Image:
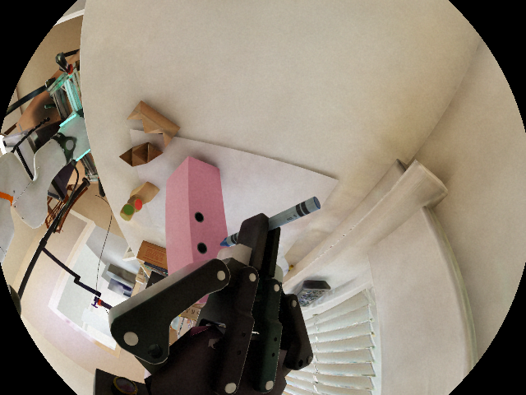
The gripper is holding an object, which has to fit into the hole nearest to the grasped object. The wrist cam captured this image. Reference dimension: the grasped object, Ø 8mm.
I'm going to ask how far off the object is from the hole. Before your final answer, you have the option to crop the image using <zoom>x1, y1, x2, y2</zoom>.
<zoom>180, 190, 280, 290</zoom>
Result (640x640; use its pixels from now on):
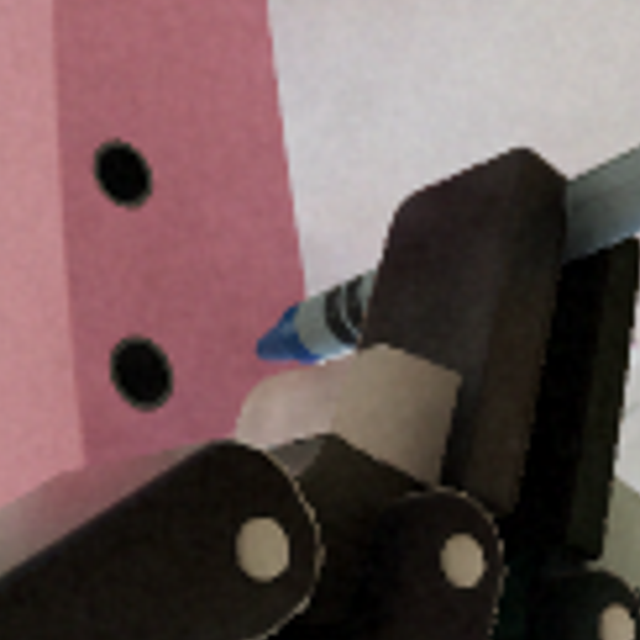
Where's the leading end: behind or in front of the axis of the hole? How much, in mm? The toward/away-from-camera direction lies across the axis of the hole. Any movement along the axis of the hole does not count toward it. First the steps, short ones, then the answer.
Leading end at (260, 352), hole at (142, 373)
Gap along the axis ≈ 18.6 mm
Pushed straight in, it lands at (182, 383)
Its miss has a component of 32.8 px away from the viewer
Scale that way ≈ 5.44 px/mm
Offset = 32.8 / 5.44 = 6.0 mm
Answer: 6.0 mm behind
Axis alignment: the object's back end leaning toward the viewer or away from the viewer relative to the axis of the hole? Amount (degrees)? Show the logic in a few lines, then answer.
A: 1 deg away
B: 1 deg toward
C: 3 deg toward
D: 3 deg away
Leading end at (260, 352)
50 mm back along its center line: (536, 234)
If it were straight, that would be at (547, 229)
The difference has a component of 12.0 px toward the viewer
At about 5.1 px/mm, that's 12.0 / 5.1 = 2.4 mm
Its back end leans asin(2.4 / 50) = 3° that way, so its leading end points away from the viewer
Answer: C
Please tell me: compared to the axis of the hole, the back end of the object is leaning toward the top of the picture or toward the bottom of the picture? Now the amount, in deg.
0 deg
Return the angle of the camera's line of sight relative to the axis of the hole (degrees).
36
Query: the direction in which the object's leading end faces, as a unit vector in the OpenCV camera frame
[-0.74, 0.41, 0.54]
